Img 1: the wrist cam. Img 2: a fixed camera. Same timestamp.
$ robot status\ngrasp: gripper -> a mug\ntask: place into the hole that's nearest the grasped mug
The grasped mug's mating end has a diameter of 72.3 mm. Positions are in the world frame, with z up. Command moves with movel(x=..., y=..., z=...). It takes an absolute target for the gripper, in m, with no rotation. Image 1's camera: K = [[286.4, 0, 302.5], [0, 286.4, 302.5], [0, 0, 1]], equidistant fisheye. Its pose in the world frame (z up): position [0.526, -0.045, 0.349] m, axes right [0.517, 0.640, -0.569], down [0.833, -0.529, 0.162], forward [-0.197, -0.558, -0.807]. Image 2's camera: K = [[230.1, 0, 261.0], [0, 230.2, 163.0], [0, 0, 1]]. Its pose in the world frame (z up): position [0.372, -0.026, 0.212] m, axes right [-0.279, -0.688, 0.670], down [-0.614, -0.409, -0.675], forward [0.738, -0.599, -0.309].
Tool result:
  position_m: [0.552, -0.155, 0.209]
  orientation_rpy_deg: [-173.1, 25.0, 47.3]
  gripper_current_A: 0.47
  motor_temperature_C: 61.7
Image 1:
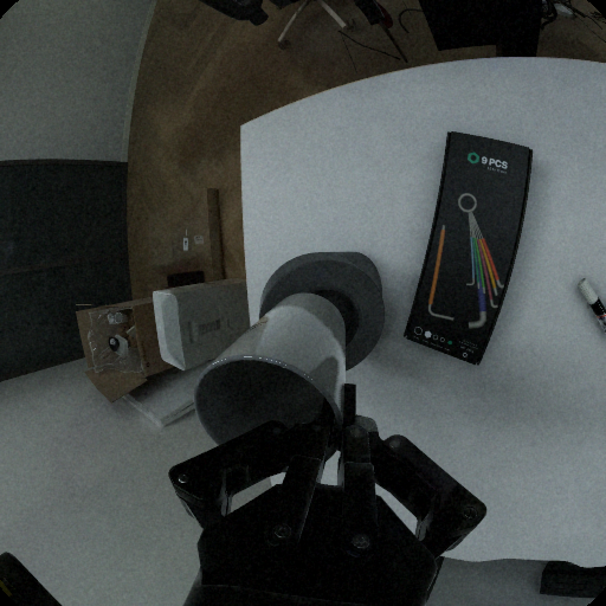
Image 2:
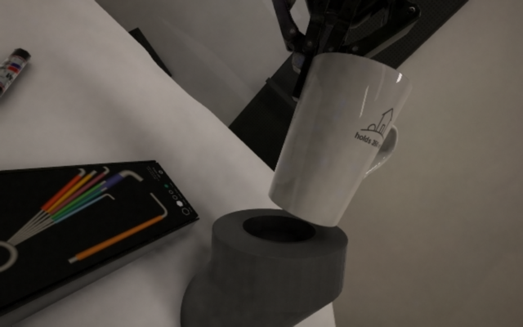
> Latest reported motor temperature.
61.7 C
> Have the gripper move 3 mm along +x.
movel(x=0.555, y=-0.155, z=0.209)
